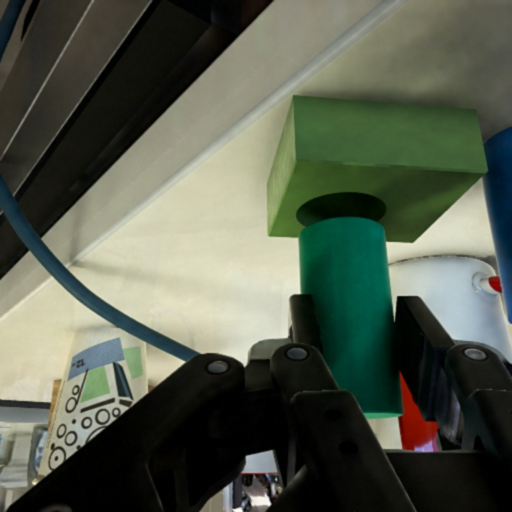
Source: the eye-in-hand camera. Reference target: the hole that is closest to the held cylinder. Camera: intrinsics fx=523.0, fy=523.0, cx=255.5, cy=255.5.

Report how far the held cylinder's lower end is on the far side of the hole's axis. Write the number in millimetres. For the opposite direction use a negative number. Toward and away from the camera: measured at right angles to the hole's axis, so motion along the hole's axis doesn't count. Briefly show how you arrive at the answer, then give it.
Leading end at (340, 234), hole at (340, 213)
Gap along the axis ≈ 5.4 mm
Pushed straight in, it lands at (339, 220)
Its miss has a component of 6.3 px away from the camera
Scale that way ≈ 1.24 px/mm
Offset = 6.3 / 1.24 = 5.1 mm
Final answer: 5.1

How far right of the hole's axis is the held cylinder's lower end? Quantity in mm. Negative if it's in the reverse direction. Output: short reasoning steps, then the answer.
Leading end at (340, 234), hole at (340, 213)
Gap along the axis ≈ 5.4 mm
Pushed straight in, it lands at (339, 220)
Its miss has a component of 1.3 px left
Scale that way ≈ 2.93 px/mm
Offset = 1.3 / 2.93 = 0.4 mm
Final answer: -0.4

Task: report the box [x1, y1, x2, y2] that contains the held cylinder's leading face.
[298, 215, 384, 249]

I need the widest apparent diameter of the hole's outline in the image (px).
91

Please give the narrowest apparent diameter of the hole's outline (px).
39

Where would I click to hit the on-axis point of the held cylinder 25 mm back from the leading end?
(345, 303)

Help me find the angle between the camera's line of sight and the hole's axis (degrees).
64

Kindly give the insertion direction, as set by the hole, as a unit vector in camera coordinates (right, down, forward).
[-0.01, -0.93, 0.37]

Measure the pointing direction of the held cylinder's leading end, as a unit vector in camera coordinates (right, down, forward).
[-0.01, -0.93, 0.36]

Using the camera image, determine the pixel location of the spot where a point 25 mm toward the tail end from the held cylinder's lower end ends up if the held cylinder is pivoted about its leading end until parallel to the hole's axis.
(346, 303)
